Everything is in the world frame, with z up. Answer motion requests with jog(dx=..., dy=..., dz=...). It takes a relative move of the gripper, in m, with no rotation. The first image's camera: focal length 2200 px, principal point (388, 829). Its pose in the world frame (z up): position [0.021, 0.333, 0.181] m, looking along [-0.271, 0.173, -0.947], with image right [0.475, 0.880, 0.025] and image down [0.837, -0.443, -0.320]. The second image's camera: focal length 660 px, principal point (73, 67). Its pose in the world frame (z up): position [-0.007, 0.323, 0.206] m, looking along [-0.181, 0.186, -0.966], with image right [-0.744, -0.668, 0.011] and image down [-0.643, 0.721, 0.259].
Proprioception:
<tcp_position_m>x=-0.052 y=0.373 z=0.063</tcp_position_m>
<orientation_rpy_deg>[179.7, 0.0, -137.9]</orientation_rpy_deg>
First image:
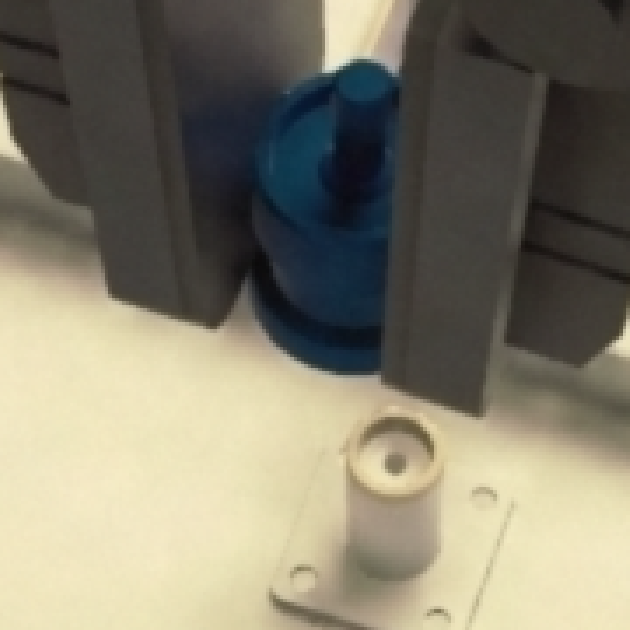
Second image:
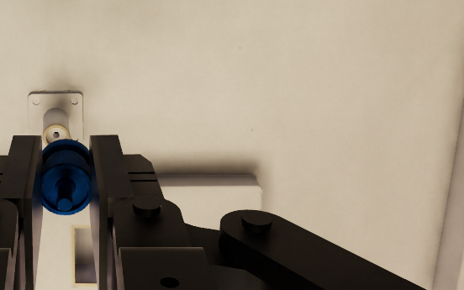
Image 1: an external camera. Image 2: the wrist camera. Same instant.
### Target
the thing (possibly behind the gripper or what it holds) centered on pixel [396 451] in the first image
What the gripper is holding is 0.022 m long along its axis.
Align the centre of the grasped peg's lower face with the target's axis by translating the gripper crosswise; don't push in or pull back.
jog(dx=0.000, dy=0.004, dz=0.000)
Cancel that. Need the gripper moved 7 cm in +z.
jog(dx=0.000, dy=0.000, dz=0.070)
